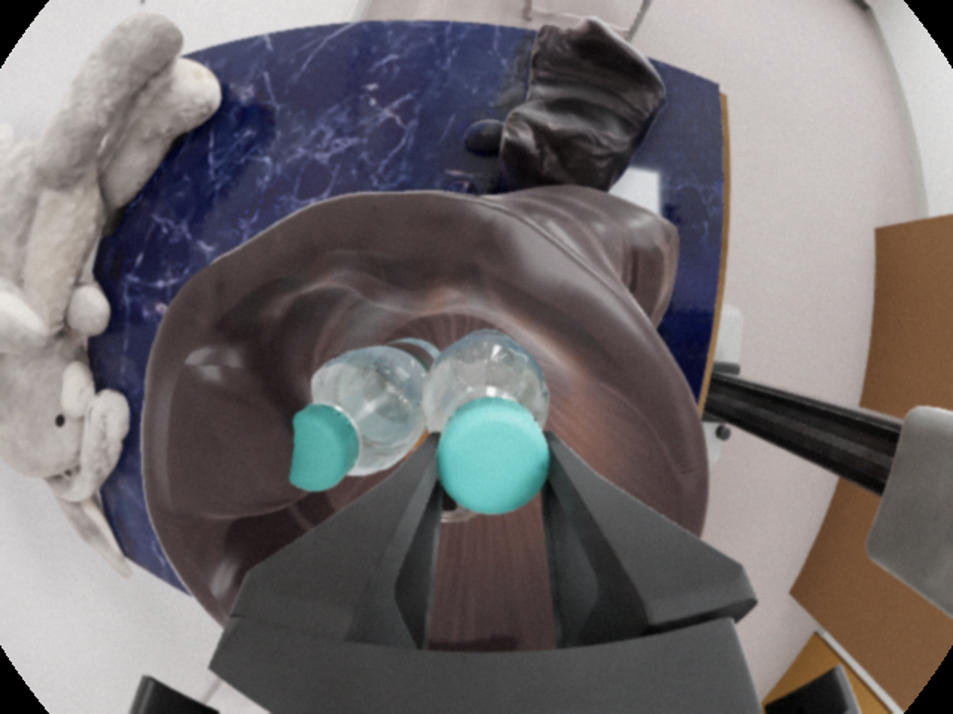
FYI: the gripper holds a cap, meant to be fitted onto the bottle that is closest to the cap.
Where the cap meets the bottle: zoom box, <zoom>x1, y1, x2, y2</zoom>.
<zoom>400, 310, 600, 510</zoom>
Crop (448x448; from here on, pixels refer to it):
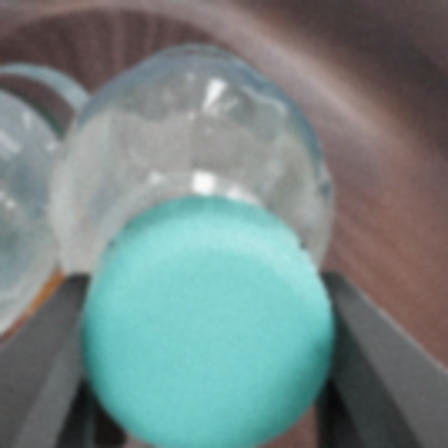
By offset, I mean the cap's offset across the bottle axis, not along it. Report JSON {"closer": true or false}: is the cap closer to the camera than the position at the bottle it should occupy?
{"closer": true}
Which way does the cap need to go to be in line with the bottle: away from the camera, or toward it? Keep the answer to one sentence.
It needs to go away from the camera.
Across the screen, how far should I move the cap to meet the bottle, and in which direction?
2.4 mm to the left
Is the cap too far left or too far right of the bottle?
right
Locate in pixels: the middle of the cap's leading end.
(204, 307)
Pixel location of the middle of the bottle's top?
(188, 266)
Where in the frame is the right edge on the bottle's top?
(285, 265)
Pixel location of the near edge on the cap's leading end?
(204, 194)
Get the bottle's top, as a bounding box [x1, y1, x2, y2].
[91, 170, 285, 355]
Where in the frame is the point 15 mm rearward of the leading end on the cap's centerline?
(207, 346)
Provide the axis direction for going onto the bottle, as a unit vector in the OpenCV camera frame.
[0.03, -0.10, 1.00]
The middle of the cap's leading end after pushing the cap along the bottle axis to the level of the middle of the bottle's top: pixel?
(203, 255)
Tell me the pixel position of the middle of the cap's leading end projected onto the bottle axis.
(186, 320)
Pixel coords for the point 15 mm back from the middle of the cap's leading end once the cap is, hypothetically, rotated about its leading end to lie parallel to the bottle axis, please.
(206, 348)
